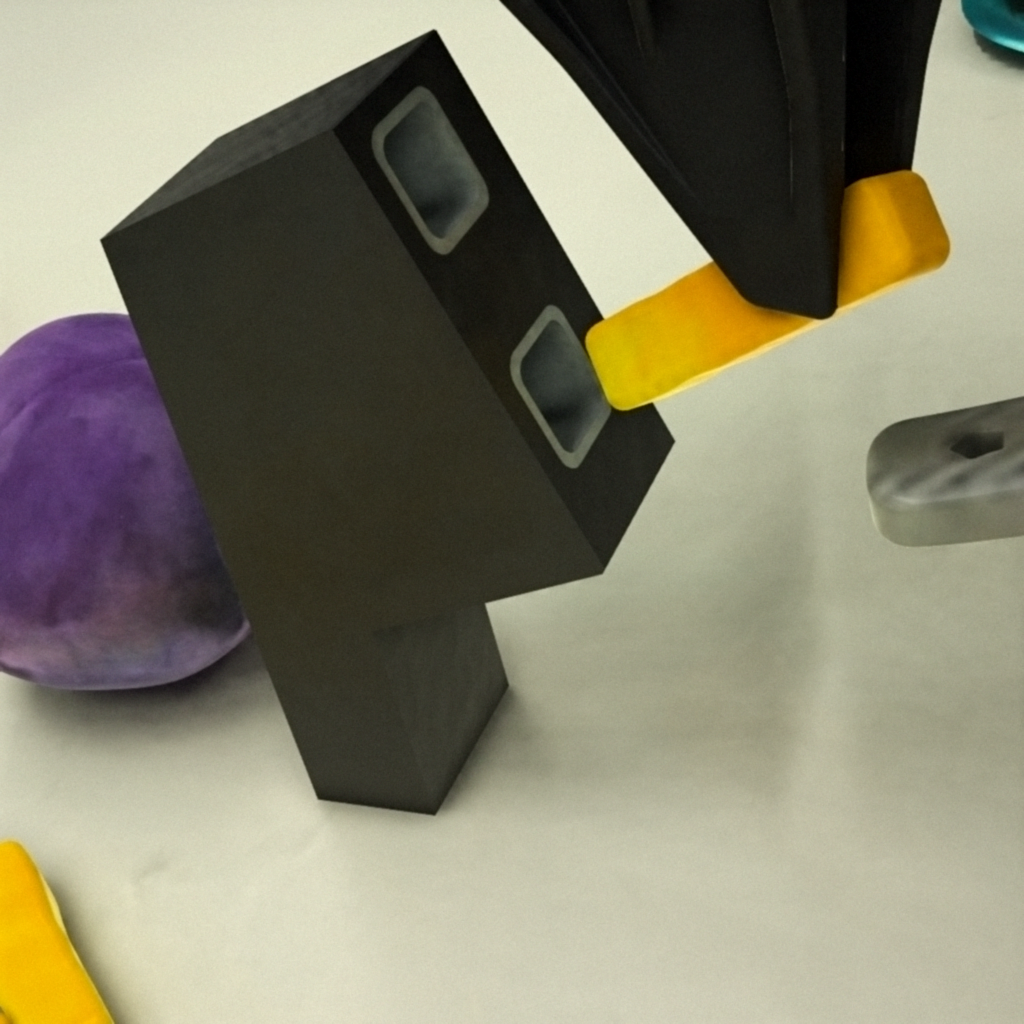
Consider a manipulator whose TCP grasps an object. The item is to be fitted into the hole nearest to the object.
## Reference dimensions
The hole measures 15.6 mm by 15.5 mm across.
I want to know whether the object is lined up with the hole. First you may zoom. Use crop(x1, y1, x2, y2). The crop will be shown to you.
crop(470, 210, 850, 590)
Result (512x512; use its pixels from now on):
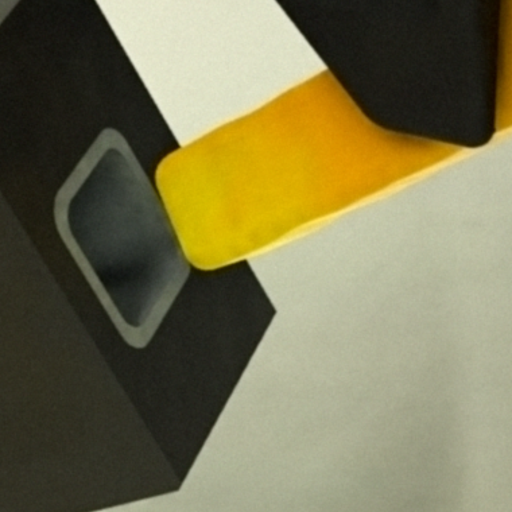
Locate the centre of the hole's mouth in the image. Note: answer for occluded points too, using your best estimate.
(124, 237)
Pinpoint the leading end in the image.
(195, 215)
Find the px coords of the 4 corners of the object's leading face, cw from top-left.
(141, 173), (208, 155), (248, 255), (182, 276)
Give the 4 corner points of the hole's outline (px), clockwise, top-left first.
(114, 138), (184, 257), (134, 338), (59, 215)
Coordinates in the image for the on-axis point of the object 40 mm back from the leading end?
(491, 63)
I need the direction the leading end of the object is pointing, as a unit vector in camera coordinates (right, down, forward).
[-0.62, 0.28, 0.73]
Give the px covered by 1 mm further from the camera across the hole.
5.2
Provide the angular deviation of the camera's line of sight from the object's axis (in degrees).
48 deg
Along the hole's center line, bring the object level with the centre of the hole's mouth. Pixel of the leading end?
(121, 239)
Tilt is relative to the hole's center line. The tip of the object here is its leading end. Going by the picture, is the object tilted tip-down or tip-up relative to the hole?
tip-down
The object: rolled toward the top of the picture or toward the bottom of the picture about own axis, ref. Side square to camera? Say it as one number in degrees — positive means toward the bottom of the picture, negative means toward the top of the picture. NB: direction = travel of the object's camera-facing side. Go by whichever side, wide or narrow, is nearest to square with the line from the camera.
-7
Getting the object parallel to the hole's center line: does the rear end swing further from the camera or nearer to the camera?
Further
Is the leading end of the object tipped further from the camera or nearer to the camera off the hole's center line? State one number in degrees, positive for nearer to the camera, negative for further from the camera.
-11
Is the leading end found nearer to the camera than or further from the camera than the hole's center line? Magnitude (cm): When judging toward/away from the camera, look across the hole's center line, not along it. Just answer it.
Nearer, 0.05 cm
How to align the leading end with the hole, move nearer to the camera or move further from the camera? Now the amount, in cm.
Further, 0.05 cm
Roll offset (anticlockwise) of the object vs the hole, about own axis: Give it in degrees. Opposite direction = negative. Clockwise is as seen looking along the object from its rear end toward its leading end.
-25
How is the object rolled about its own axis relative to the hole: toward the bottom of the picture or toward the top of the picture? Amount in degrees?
Up, 25 deg
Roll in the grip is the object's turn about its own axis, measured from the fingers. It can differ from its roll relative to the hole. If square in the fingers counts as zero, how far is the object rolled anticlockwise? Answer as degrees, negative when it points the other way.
-5
